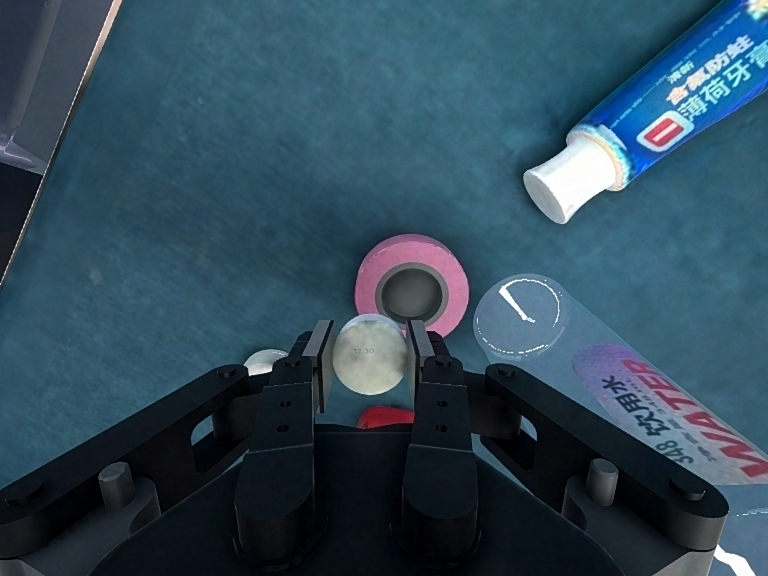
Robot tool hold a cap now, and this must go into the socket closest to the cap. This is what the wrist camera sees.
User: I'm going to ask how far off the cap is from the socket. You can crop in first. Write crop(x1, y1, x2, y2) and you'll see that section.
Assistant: crop(300, 220, 500, 420)
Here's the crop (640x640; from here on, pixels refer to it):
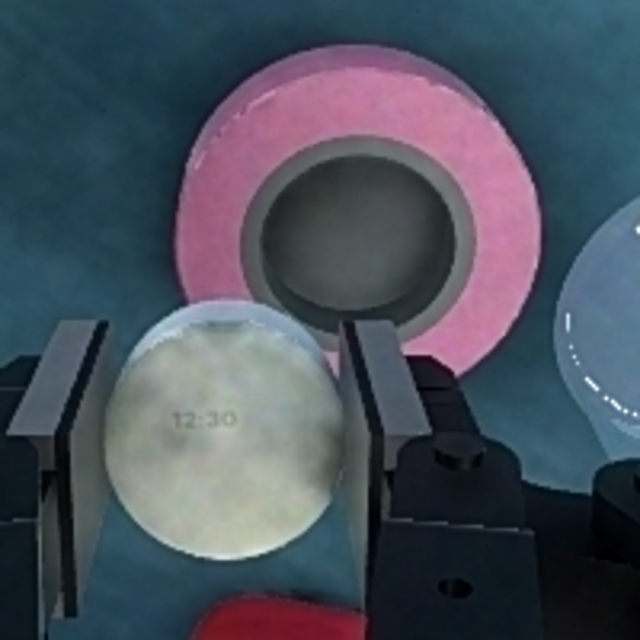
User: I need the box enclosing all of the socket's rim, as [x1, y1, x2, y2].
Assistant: [260, 155, 456, 336]
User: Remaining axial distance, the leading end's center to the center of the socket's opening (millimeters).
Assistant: 37.5 mm
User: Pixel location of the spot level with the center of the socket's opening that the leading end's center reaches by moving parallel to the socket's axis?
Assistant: (233, 296)
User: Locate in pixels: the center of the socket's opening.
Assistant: (357, 248)
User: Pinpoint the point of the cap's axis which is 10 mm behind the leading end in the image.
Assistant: (226, 427)
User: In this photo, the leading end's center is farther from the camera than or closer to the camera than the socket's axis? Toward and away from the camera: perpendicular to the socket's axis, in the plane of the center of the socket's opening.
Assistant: farther
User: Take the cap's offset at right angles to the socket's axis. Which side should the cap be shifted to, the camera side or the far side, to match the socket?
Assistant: The camera side, 7.3 mm.
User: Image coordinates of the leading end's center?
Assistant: (227, 408)
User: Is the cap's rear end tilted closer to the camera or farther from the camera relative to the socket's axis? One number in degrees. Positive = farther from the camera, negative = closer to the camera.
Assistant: -15.9
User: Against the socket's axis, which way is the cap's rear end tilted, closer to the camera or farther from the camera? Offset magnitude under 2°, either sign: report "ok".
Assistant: closer
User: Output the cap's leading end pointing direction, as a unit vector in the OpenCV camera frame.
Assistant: [-0.01, -0.09, 1.00]
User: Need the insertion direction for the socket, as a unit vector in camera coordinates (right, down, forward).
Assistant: [-0.01, -0.36, 0.93]
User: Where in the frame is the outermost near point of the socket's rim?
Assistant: (353, 155)
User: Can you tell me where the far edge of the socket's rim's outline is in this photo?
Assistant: (362, 336)
